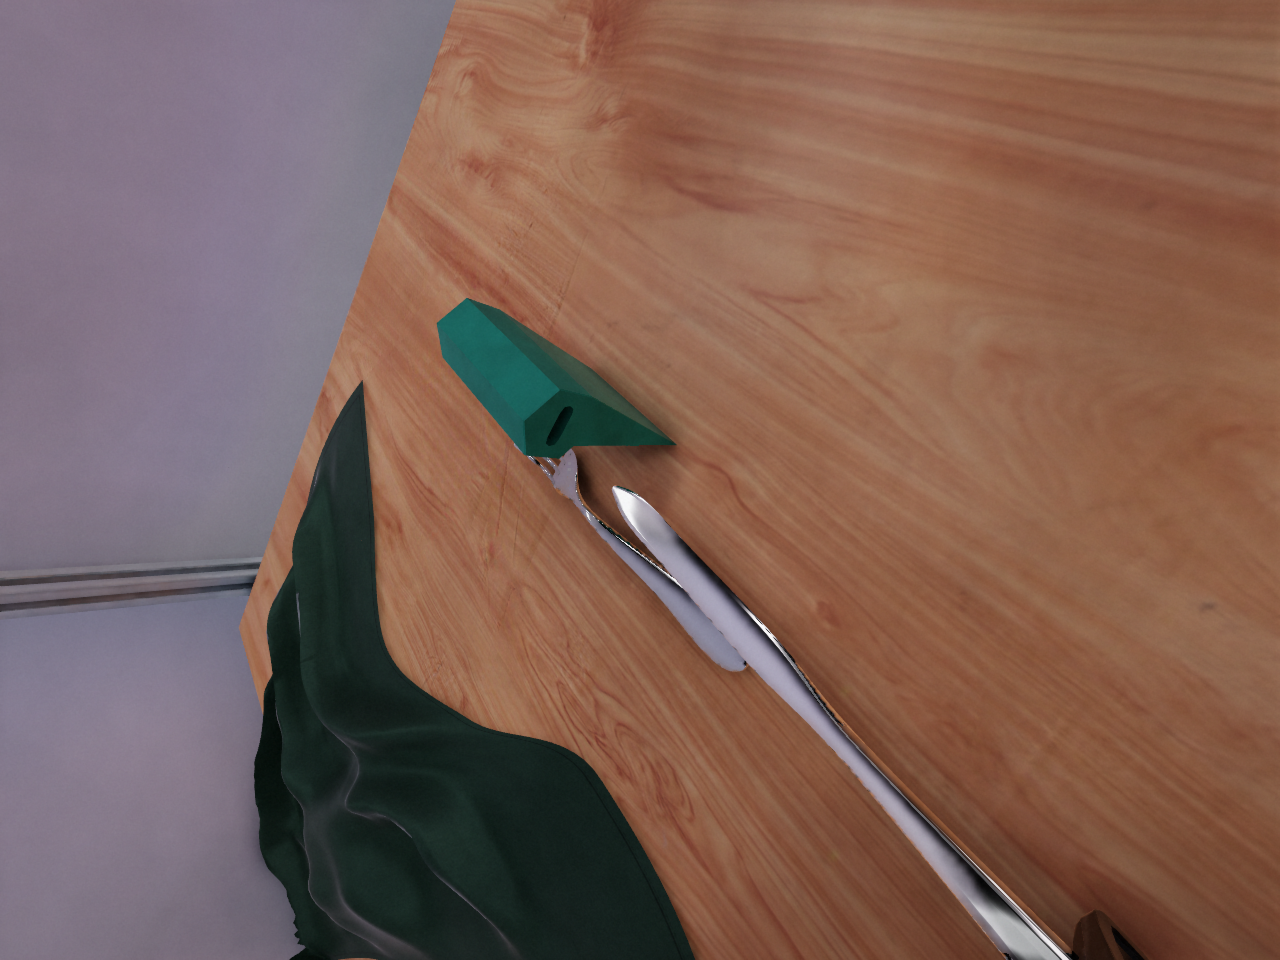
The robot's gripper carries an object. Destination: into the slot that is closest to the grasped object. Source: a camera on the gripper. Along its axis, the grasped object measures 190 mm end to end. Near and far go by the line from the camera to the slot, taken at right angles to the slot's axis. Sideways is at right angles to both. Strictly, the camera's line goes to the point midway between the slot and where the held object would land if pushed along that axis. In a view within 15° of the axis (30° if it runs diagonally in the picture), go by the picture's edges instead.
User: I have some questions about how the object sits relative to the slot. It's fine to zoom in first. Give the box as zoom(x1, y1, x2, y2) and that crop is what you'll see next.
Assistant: zoom(460, 360, 730, 630)
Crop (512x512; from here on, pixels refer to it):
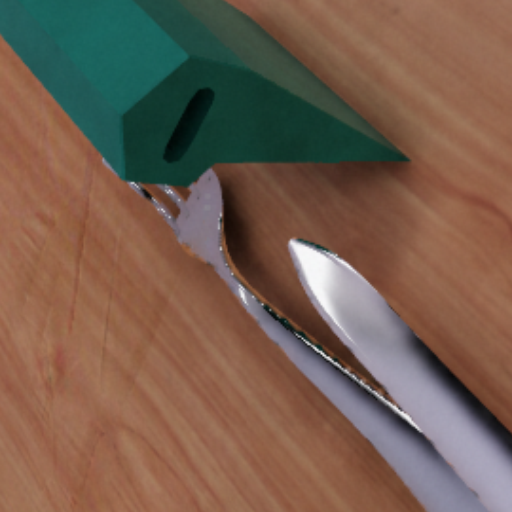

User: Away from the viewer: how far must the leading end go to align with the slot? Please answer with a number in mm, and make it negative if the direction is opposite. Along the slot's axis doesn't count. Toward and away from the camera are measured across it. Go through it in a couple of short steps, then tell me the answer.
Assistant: Leading end at (291, 241), slot at (188, 126)
Gap along the axis ≈ 14.3 mm
Pushed straight in, it lands at (246, 194)
Its miss has a component of 89.0 px away from the viewer
Scale that way ≈ 3.62 px/mm
Offset = 89.0 / 3.62 = 24.6 mm
Final answer: -24.6

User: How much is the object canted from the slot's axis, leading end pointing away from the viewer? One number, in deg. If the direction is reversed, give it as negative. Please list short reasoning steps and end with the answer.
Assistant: If it were straight, the object would be seen about 58° from end-on
It's seen about 58° from end-on
Its rear end leans 58 - 58 = 0°
Final answer: 0

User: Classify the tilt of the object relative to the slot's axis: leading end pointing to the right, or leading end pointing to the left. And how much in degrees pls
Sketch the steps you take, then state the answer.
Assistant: Leading end at (291, 241)
50 mm back along its center line: (478, 450)
If it were straight, that would be at (483, 445)
The difference has a component of 6.2 px to the left
At about 6.63 px/mm, that's 6.2 / 6.63 = 0.9 mm
Its rear end leans asin(0.9 / 50) = 1° that way, so its leading end points to the right
Final answer: right, 1°
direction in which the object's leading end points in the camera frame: [-0.59, -0.62, 0.51]
